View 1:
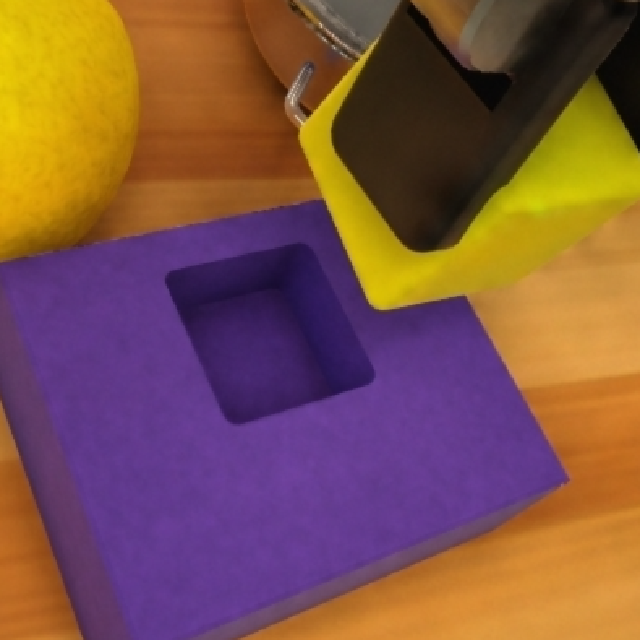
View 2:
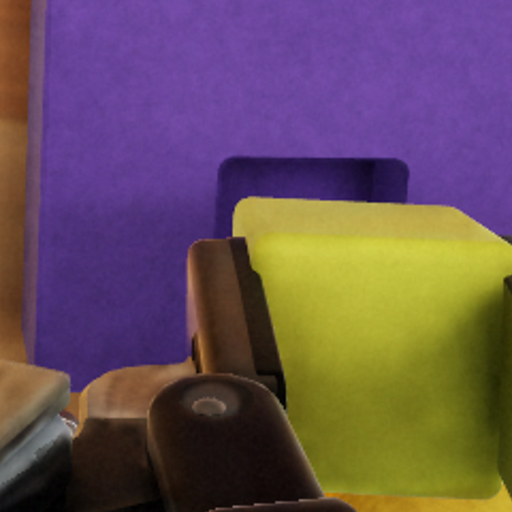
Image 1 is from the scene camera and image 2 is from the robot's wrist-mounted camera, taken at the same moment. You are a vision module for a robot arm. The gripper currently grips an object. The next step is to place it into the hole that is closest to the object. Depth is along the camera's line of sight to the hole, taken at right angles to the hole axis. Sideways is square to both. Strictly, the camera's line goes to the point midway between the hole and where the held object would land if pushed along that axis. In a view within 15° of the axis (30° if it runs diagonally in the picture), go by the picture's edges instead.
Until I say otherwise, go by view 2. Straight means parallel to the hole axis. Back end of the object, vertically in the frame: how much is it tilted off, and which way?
7°, up
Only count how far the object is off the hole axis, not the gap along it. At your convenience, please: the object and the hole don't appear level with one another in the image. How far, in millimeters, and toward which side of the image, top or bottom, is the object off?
Toward the top, 4.4 mm
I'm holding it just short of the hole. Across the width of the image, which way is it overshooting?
To the left.
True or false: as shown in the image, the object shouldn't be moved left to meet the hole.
True
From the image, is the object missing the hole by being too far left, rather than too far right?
Yes
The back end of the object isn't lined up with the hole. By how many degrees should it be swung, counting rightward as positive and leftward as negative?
+8°
